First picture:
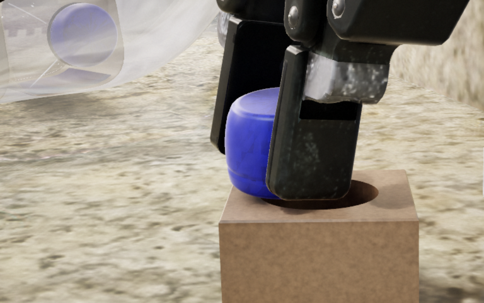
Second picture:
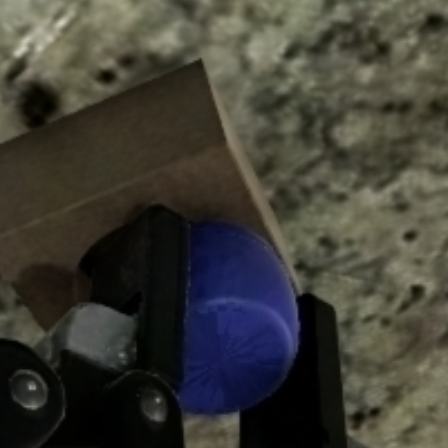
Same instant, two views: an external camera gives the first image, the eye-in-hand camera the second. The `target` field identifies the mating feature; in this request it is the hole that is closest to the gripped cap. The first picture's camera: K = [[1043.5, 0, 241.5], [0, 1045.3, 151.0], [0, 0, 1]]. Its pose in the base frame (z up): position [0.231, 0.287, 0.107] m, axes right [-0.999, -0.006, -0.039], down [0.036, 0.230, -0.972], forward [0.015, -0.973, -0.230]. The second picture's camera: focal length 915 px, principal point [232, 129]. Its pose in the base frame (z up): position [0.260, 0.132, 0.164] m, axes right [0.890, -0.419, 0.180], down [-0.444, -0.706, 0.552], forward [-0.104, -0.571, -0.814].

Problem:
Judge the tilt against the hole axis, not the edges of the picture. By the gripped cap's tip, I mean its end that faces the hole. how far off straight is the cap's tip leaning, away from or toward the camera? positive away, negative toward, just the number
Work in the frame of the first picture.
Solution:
+8.7°
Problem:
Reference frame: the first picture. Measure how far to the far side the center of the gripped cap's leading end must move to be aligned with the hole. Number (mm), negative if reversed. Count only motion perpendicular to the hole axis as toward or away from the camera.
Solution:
-2.6
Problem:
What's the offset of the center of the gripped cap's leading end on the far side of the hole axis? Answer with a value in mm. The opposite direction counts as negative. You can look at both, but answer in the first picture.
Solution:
2.6
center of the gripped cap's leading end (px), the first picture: [285, 179]
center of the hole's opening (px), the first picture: [318, 192]
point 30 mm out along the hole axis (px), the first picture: [316, 83]
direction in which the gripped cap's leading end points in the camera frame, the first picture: [0.07, 0.93, 0.37]
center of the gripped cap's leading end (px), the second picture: [205, 282]
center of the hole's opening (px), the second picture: [155, 281]
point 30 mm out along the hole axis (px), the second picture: [175, 403]
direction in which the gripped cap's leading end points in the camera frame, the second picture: [-0.15, -0.42, 0.89]
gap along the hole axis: 3.2 mm
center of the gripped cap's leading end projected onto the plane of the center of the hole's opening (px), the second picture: [202, 271]
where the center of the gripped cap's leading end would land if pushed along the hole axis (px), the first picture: [285, 191]
